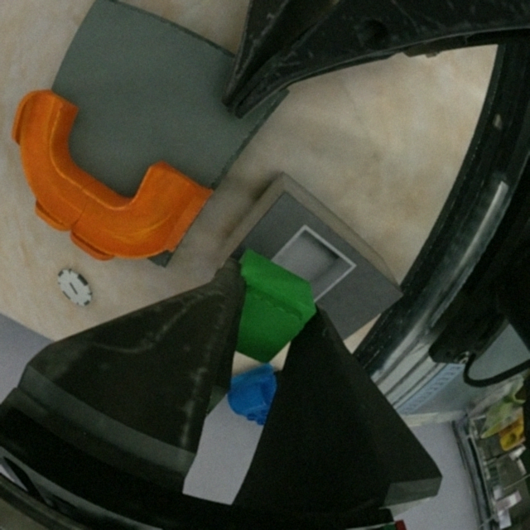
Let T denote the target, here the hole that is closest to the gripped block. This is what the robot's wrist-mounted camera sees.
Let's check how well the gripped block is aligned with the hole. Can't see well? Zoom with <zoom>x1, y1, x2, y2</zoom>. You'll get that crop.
<zoom>150, 160, 420, 430</zoom>
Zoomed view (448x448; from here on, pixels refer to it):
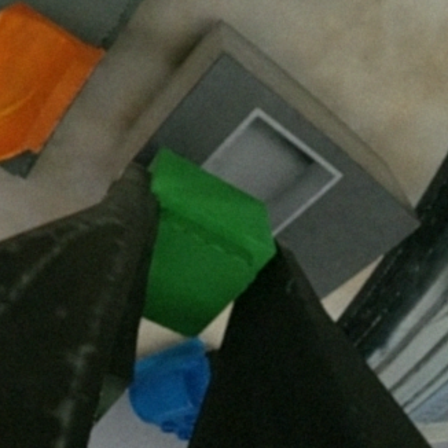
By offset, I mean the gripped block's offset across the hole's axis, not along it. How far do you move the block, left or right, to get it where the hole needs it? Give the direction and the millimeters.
21 mm right
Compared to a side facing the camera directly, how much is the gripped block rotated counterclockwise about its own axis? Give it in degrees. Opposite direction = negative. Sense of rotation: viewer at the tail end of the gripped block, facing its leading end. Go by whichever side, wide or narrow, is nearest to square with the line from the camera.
-26
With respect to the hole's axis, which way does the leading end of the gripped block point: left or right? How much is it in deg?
0 degrees
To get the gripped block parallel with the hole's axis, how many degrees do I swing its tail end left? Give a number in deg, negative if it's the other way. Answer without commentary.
0
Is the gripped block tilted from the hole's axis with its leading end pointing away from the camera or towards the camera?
away
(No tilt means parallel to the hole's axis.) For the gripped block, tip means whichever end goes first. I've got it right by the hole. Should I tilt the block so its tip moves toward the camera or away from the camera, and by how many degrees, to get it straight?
Tip toward the camera, 5°
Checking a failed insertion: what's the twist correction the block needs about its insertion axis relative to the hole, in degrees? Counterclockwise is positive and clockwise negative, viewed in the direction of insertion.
-6°
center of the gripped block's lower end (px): (181, 220)
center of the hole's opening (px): (259, 185)
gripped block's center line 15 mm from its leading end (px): (177, 257)
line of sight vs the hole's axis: 35 degrees
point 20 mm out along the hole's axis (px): (265, 230)
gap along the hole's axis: 16 mm
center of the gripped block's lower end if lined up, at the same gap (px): (264, 221)
